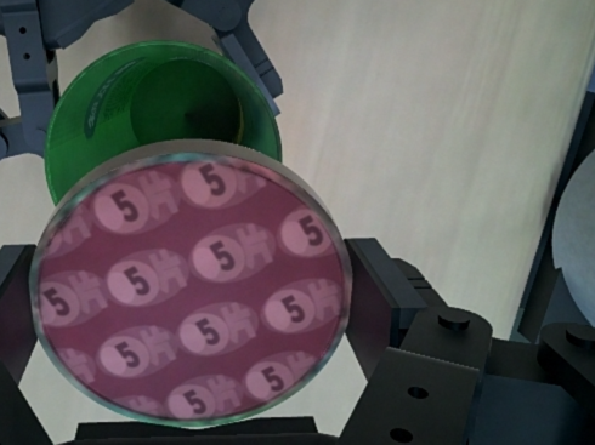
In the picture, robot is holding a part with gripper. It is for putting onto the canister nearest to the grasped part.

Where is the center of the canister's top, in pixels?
(163, 160)
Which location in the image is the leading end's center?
(191, 282)
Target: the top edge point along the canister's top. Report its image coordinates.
(162, 38)
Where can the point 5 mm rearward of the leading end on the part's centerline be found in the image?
(192, 295)
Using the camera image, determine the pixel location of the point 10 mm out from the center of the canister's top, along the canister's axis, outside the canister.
(161, 166)
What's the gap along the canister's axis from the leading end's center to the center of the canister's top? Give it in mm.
Hard to tell from nearly end-on: about 24 to 43 mm. A side view would settle it.
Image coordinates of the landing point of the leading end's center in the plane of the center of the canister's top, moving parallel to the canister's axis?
(192, 241)
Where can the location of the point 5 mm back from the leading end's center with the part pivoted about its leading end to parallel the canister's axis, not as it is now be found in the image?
(191, 290)
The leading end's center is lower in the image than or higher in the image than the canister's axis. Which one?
Lower
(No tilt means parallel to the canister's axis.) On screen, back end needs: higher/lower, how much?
Higher, 14°
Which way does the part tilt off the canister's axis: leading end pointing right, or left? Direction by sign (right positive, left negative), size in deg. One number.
-1
